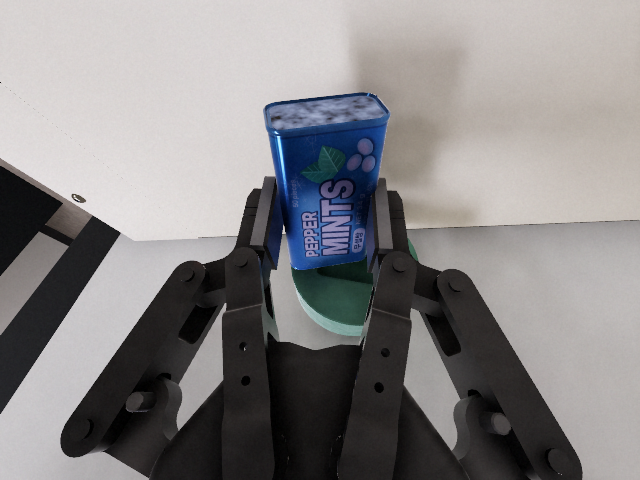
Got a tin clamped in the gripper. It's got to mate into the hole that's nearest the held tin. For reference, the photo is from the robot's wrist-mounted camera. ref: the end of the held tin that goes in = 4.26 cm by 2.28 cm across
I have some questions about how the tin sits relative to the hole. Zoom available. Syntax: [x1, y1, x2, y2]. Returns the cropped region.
[210, 10, 530, 330]
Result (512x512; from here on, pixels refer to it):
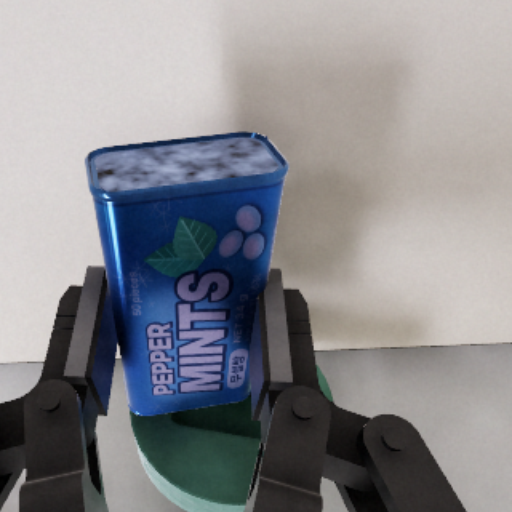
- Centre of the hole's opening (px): (231, 400)
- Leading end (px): (186, 383)
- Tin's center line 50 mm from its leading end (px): (188, 264)
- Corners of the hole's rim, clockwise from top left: (177, 361), (296, 380), (291, 445), (163, 422)
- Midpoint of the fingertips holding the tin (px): (183, 302)
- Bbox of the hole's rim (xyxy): [163, 361, 296, 445]
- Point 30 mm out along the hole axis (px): (240, 358)
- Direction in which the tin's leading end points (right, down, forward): [0.01, 0.65, 0.76]
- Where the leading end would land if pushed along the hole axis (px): (186, 400)
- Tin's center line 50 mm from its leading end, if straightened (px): (187, 286)
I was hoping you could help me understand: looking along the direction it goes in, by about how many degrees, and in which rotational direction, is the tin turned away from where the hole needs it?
22.1° counterclockwise
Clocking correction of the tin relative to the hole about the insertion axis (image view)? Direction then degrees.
CW 22.1 deg
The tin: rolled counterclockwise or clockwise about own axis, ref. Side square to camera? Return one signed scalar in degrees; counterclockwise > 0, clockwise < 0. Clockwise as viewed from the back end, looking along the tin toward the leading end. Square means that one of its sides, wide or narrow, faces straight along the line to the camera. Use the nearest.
12.5
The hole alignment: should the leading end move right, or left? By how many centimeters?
Right, 1.68 cm
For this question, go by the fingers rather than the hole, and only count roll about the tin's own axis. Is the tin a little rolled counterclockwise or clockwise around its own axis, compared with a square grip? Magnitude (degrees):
Counterclockwise, 13.8°
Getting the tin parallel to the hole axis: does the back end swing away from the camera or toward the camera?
Toward
